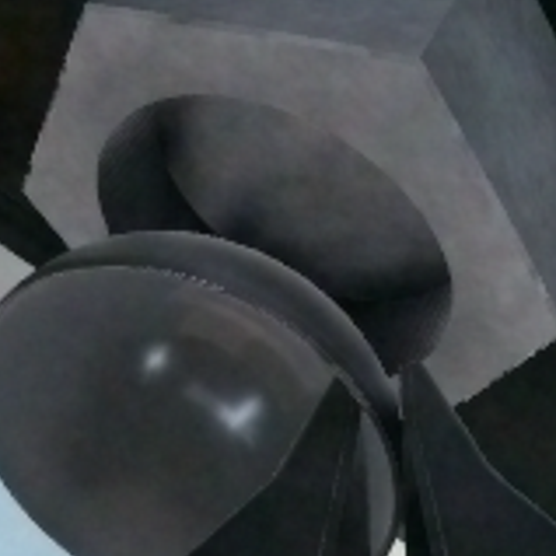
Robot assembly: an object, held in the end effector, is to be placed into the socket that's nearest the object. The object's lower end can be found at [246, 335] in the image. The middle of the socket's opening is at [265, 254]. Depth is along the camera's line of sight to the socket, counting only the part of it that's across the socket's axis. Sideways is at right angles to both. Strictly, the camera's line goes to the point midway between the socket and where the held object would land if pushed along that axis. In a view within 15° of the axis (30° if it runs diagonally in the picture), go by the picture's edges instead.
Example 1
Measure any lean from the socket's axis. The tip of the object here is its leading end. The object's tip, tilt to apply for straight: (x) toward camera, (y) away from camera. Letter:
x
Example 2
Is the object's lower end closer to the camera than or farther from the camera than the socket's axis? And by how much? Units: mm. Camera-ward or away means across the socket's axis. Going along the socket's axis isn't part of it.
Farther, 10.5 mm
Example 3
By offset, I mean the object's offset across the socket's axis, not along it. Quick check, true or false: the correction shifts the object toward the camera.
True
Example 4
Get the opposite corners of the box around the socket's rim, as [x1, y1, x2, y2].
[96, 94, 452, 382]
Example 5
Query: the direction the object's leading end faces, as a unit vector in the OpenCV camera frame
[0.26, -0.54, 0.80]
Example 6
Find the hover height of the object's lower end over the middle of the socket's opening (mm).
4.8 mm
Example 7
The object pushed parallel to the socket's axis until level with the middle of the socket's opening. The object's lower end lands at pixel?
[261, 308]
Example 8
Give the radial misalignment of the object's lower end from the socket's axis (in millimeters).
10.9 mm
